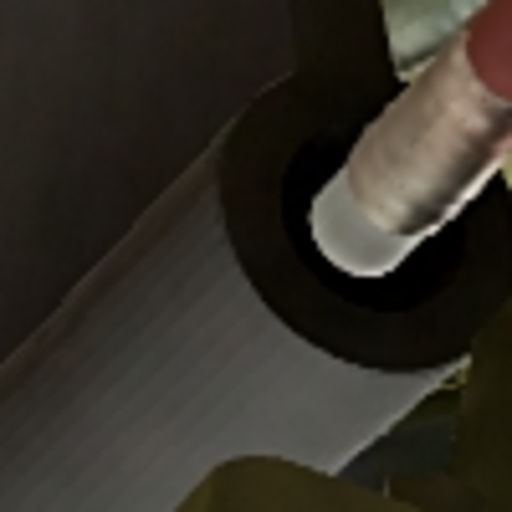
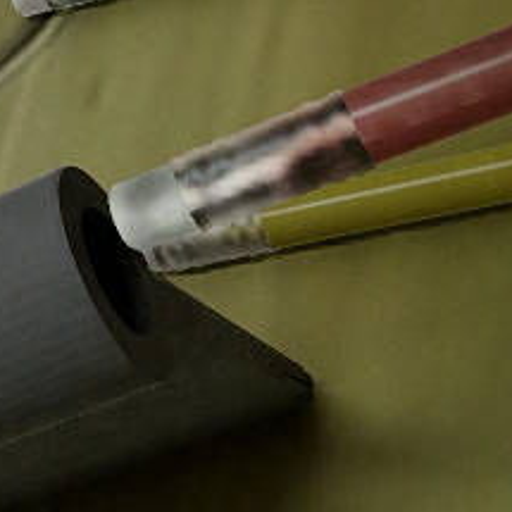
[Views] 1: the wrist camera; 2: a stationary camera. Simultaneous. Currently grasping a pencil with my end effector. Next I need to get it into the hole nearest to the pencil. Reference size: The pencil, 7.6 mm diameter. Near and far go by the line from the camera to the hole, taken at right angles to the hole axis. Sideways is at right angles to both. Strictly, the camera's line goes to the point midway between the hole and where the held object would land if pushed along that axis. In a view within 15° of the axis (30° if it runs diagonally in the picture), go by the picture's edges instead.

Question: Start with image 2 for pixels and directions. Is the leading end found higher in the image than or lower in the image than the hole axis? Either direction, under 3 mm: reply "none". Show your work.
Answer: Leading end at (120, 221), hole at (116, 270)
Gap along the axis ≈ 2.7 mm
Pushed straight in, it lands at (94, 232)
Its miss has a component of 44.2 px up in the image
Scale that way ≈ 10.82 px/mm
Offset = 44.2 / 10.82 = 4.1 mm
=> Higher
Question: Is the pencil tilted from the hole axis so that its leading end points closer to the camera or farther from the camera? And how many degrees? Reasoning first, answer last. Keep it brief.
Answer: If it were straight, the pencil would be seen about 74° from end-on
It's seen about 77° from end-on
Its rear end leans 77 - 74 = 3° farther from the camera, so its leading end points closer to the camera
=> Closer, 3°
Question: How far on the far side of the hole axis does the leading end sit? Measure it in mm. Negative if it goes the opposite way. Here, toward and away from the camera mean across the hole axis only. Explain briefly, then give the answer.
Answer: Image 2: leading end at (120, 221), hole at (116, 270)
Image 1: leading end at (352, 234), hole at (374, 215)
Let g be the gap along the axis, d the offset away from image 2's camera, and s the offset downward in image 2
s ≈ -4.1 mm
In image 2 it looks 2.2 mm out along the axis: 0.96 g + 0.29 d = 2.2
In image 1 it looks -0.1 mm across the axis (down is positive): -0.95 d + 0.3 s = -0.1
Solving: g = 2.7 mm, d = -1.2 mm
=> -1.2
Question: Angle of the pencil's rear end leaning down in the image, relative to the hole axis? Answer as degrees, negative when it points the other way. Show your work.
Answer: Leading end at (120, 221)
30 mm back along its center line: (439, 98)
If it were straight, that would be at (432, 85)
The difference has a component of 14.7 px down in the image
At about 11.87 px/mm, that's 14.7 / 11.87 = 1.2 mm
Its rear end leans asin(1.2 / 30) = 2° that way, so its leading end points up in the image
=> 2
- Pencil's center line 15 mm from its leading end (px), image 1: (458, 120)
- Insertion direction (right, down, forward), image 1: [-0.48, 0.52, 0.71]
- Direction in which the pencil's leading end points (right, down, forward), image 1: [-0.49, 0.57, 0.66]
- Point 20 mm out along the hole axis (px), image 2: (316, 186)
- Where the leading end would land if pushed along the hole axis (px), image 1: (334, 252)
